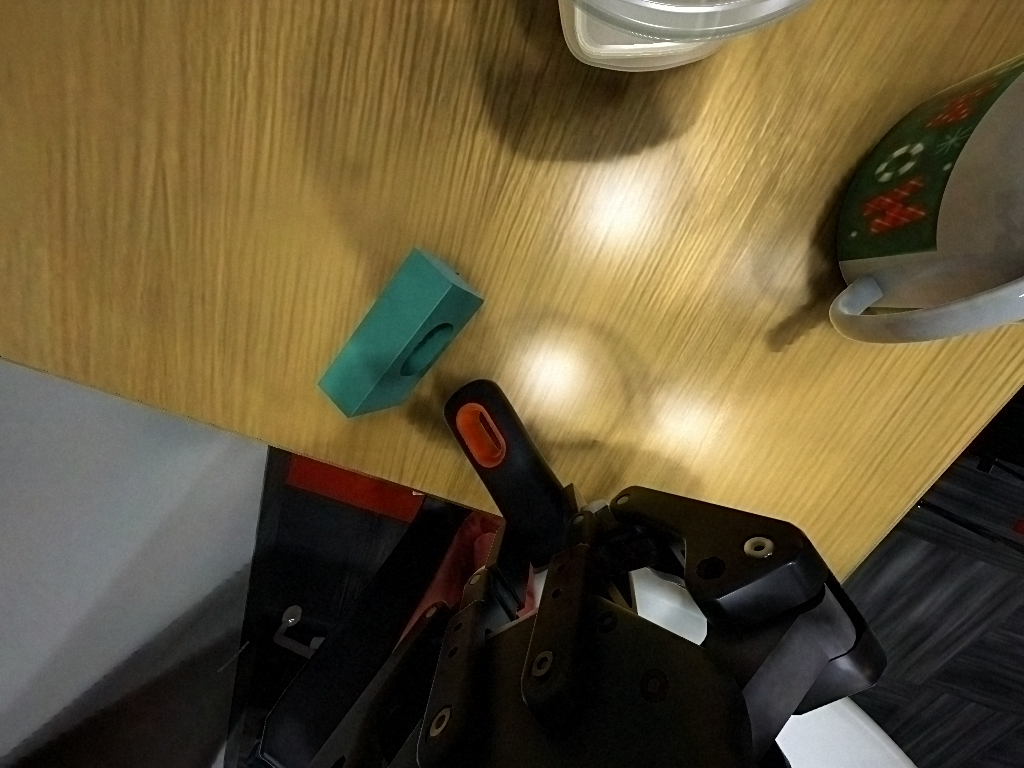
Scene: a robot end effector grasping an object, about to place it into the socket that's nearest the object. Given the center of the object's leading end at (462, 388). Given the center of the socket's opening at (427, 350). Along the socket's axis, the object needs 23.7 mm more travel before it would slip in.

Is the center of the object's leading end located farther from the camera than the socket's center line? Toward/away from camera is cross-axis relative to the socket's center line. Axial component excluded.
yes

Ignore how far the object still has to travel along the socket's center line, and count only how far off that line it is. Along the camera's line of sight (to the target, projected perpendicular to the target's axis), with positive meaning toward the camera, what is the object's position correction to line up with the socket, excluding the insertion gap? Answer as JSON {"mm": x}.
{"mm": 20}

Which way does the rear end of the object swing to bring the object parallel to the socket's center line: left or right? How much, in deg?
right, 11°
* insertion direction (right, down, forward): [-0.71, -0.69, 0.12]
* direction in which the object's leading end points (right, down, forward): [-0.56, -0.82, 0.14]
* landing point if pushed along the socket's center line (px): (435, 360)
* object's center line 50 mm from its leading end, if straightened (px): (523, 450)
